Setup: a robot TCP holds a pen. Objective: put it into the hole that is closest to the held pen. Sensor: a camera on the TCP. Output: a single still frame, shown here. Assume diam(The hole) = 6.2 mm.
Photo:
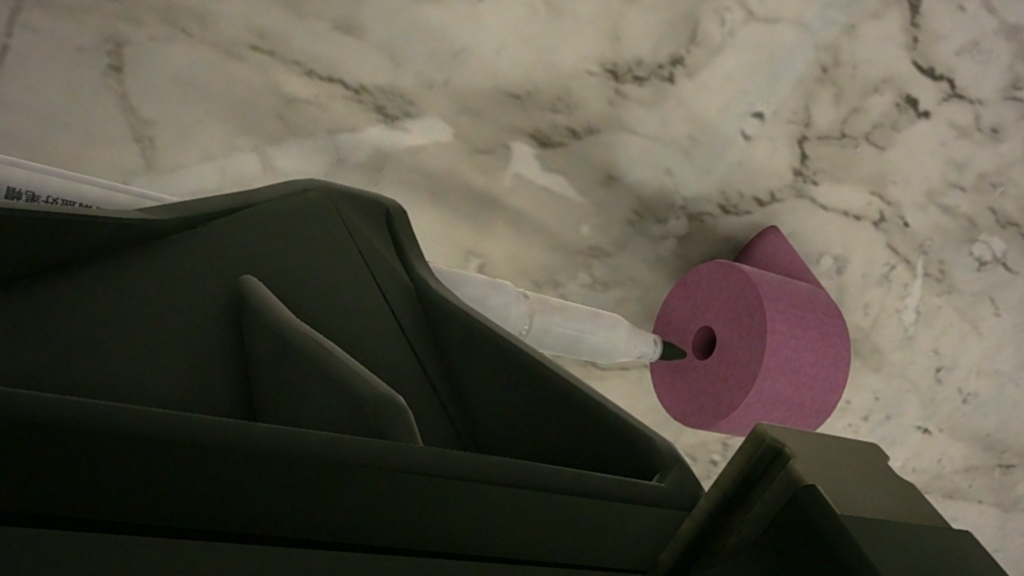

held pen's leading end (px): [685, 355]
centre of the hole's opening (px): [703, 343]
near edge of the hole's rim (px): [716, 345]
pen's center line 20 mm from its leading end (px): [590, 334]
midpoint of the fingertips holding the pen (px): [253, 239]
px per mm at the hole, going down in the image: 5.8
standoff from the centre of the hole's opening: 6.2 mm
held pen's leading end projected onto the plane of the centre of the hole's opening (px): [713, 361]
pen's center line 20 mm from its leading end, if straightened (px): [589, 334]
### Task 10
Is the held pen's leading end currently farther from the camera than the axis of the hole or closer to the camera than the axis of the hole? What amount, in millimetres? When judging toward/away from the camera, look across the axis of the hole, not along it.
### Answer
3.2 mm closer
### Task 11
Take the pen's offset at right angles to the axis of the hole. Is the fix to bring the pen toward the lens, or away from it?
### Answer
Away from the lens, 3.2 mm.
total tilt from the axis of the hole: 0.2°
